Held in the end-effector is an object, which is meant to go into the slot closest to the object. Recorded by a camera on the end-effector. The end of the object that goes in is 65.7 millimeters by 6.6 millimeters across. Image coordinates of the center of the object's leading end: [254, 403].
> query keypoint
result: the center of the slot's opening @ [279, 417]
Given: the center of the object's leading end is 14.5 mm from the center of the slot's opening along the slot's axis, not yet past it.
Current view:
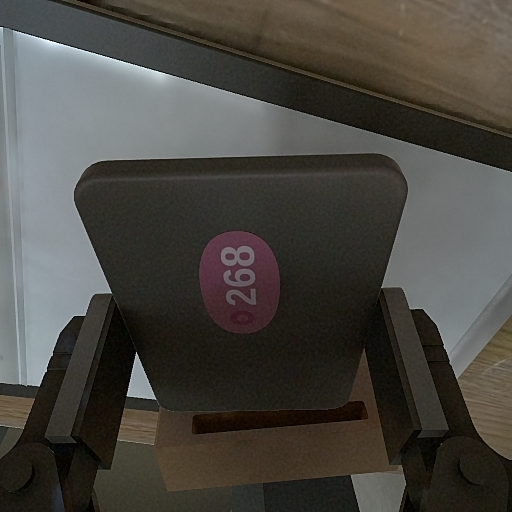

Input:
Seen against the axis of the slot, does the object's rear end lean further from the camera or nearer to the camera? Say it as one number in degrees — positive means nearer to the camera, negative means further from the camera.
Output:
+9
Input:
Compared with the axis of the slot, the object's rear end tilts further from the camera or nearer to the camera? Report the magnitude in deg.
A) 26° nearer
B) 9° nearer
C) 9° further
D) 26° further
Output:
B
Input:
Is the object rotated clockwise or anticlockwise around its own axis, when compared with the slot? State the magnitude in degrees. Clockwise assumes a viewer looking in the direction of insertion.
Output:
Clockwise, 4°
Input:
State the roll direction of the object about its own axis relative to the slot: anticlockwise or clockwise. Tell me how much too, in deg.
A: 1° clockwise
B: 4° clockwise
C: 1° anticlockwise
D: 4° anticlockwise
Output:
B
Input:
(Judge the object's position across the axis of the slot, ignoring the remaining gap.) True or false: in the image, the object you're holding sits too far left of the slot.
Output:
True
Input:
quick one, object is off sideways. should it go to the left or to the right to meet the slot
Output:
to the right
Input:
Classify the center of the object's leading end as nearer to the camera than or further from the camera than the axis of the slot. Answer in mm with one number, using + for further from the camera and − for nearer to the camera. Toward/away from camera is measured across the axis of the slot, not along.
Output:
-3.6
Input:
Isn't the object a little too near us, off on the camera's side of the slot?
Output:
Yes
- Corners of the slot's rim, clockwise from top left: [192, 415], [363, 400], [369, 419], [191, 434]
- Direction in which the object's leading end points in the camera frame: [0.03, 0.72, 0.70]
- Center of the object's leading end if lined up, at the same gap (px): [279, 393]
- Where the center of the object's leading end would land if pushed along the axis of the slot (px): [256, 426]
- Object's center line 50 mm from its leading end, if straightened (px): [246, 296]
